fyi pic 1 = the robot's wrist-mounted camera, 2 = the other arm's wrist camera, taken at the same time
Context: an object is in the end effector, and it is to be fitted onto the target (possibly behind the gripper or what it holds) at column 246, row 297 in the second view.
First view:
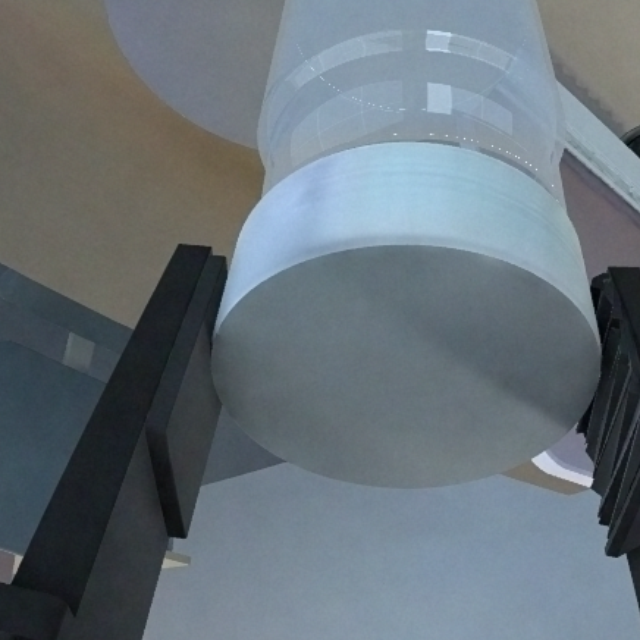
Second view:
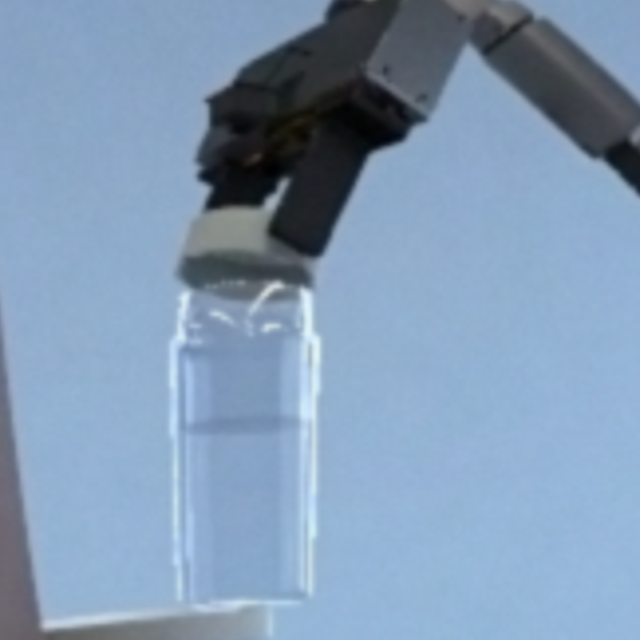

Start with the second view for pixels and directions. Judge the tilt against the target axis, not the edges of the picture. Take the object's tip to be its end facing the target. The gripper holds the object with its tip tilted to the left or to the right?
The tip is tilted to the left.
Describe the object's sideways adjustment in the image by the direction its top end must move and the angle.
Left, 10°
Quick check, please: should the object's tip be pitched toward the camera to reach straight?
No
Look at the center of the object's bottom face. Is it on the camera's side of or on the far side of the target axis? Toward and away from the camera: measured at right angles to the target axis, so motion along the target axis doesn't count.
far side
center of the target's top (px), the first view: (413, 240)
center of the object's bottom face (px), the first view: (408, 286)
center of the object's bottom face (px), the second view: (245, 277)
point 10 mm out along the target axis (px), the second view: (246, 280)
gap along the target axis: 11.5 mm
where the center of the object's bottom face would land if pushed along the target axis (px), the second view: (245, 297)
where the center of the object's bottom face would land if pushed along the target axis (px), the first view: (407, 239)
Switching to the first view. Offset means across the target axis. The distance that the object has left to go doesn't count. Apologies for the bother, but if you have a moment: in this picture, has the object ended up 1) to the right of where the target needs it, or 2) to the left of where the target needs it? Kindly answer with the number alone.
2
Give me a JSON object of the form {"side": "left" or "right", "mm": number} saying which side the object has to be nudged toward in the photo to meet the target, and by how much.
{"side": "right", "mm": 1.1}
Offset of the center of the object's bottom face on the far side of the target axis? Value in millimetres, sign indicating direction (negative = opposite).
-0.5
